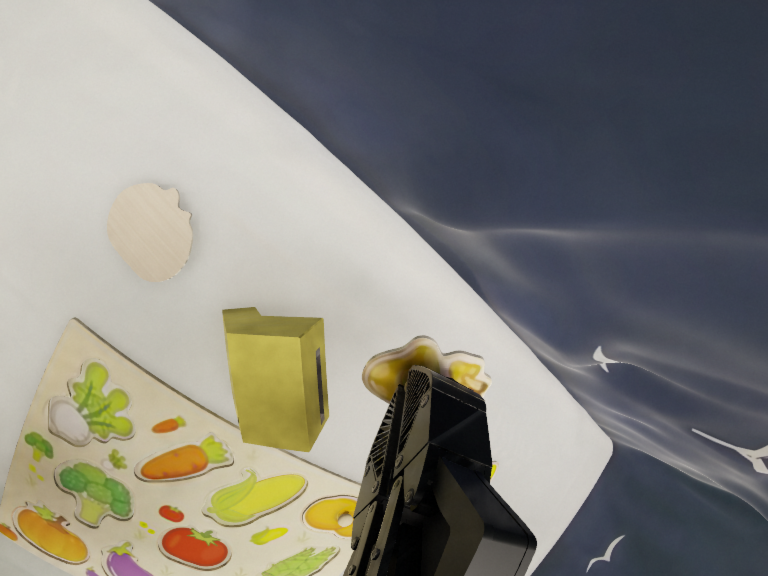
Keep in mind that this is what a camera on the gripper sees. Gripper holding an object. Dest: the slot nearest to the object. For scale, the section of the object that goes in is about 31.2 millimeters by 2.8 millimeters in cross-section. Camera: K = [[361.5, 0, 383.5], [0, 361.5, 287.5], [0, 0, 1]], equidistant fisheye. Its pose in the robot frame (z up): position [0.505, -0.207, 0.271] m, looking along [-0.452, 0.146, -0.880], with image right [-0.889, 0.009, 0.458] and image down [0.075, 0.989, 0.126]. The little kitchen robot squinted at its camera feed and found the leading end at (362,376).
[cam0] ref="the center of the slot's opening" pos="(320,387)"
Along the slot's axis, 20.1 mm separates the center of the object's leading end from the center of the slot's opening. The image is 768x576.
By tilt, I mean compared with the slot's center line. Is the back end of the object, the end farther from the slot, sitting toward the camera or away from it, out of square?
Toward the camera

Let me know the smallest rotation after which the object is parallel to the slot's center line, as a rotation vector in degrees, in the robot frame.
[0, -2, 0]

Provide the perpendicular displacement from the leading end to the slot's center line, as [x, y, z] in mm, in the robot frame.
[6.0, 2.7, 8.9]

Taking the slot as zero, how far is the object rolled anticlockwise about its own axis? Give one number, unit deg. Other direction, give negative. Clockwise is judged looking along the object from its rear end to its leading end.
+12

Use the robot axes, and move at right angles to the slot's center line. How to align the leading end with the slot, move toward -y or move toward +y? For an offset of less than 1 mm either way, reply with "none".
+y

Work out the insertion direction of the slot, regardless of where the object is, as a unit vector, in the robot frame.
[0.83, 0.00, -0.56]

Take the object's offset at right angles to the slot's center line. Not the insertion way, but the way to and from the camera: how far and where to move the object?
8.7 mm closer to the camera

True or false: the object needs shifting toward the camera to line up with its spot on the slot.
True

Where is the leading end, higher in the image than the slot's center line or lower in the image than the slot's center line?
Higher

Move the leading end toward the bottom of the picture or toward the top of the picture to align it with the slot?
Down
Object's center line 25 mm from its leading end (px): (409,378)
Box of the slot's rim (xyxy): [316, 353, 323, 419]
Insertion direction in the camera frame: [-0.99, -0.01, 0.12]
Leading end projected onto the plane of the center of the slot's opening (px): (325,374)
